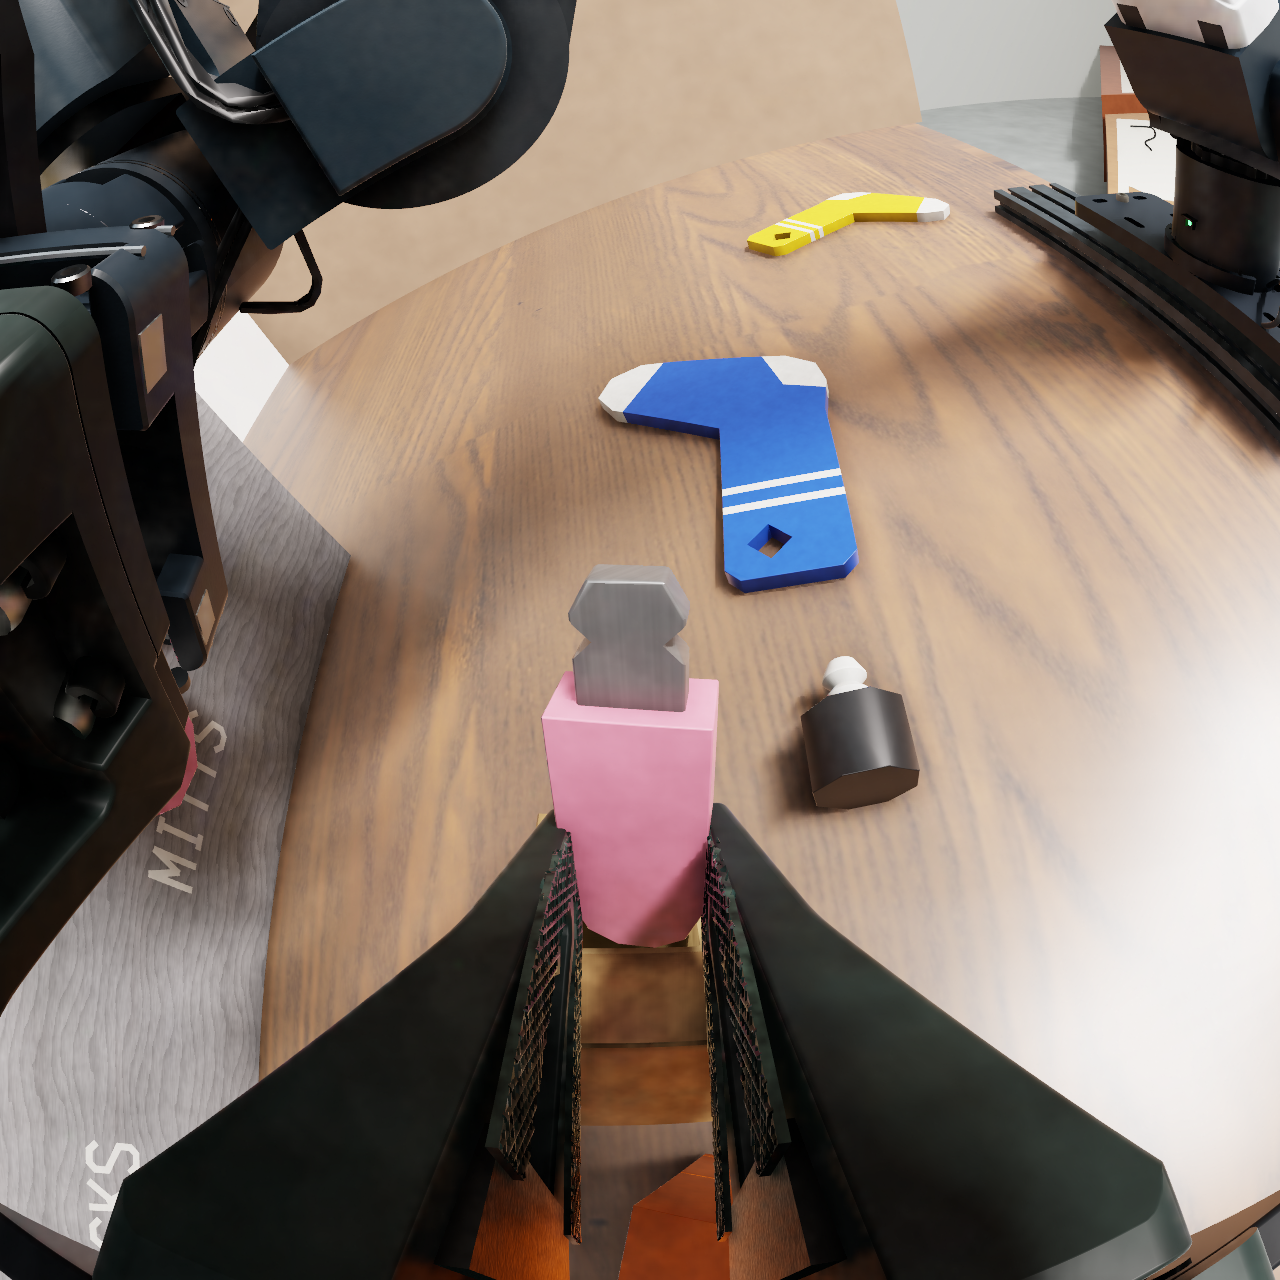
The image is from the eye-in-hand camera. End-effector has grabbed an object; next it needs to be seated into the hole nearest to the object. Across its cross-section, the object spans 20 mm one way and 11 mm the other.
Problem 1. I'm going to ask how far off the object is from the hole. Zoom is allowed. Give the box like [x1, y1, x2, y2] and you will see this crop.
[380, 450, 1130, 1200]
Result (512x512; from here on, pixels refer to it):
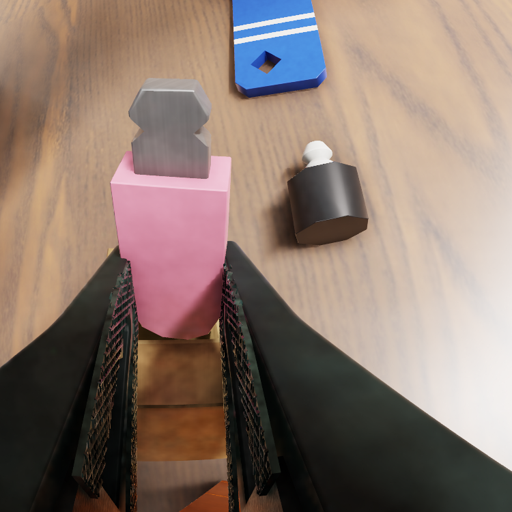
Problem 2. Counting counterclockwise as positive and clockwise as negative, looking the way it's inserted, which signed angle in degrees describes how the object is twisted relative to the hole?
-12°
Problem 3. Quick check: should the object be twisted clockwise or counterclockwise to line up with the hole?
counterclockwise
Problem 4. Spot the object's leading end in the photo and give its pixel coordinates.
[178, 320]
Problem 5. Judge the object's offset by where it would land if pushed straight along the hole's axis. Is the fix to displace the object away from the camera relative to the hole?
Yes
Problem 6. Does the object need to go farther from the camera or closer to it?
Farther from the camera, by 7.0 mm.
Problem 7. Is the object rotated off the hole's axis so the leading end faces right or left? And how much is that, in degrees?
right, 3°
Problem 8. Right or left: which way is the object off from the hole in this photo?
It's off to the right.
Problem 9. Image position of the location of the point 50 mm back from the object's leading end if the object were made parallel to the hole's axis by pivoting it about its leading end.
[187, 122]
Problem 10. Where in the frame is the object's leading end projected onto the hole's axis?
[176, 300]
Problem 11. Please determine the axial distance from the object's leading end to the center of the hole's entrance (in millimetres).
8.5 mm
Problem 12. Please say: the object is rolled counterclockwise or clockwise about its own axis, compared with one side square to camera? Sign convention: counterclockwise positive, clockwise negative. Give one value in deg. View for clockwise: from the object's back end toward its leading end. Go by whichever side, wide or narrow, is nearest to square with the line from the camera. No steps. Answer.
-11
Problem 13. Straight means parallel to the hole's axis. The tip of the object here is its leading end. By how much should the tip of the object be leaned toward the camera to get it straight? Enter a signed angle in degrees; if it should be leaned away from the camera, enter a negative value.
6°
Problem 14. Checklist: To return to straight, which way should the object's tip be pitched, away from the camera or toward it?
The tip should be pitched 6° toward the camera.
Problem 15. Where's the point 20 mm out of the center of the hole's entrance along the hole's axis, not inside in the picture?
[178, 265]
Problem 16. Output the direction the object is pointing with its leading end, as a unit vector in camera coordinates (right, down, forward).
[0.03, 0.89, 0.46]
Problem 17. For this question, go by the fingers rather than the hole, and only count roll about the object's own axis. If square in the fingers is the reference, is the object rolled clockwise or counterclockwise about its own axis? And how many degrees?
clockwise, 10°
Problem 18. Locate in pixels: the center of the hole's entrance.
[175, 322]
